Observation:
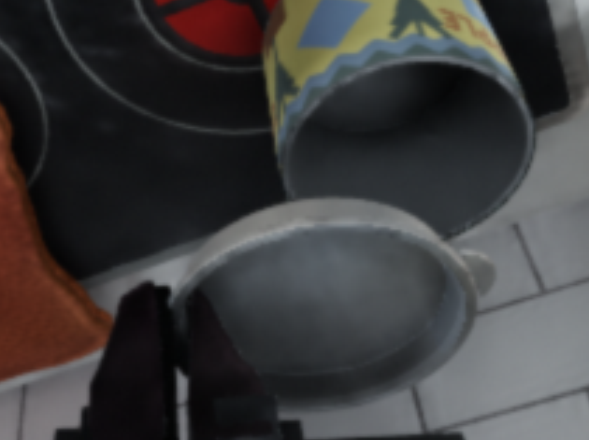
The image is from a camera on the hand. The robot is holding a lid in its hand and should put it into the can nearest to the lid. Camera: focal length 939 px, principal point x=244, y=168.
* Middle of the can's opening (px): x=407, y=161
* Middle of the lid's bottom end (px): x=315, y=291
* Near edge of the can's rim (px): x=390, y=65
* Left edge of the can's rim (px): x=290, y=187
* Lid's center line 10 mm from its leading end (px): x=321, y=330
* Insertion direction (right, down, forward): [-0.07, -0.65, 0.75]
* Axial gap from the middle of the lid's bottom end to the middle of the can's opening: 40 mm
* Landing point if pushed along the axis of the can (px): x=295, y=169

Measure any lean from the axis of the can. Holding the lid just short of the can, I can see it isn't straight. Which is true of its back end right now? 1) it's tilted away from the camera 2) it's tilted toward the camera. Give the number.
1

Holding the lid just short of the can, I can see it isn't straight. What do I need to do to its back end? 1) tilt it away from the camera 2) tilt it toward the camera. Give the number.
2

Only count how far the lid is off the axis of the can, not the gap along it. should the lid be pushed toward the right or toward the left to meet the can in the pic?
toward the right
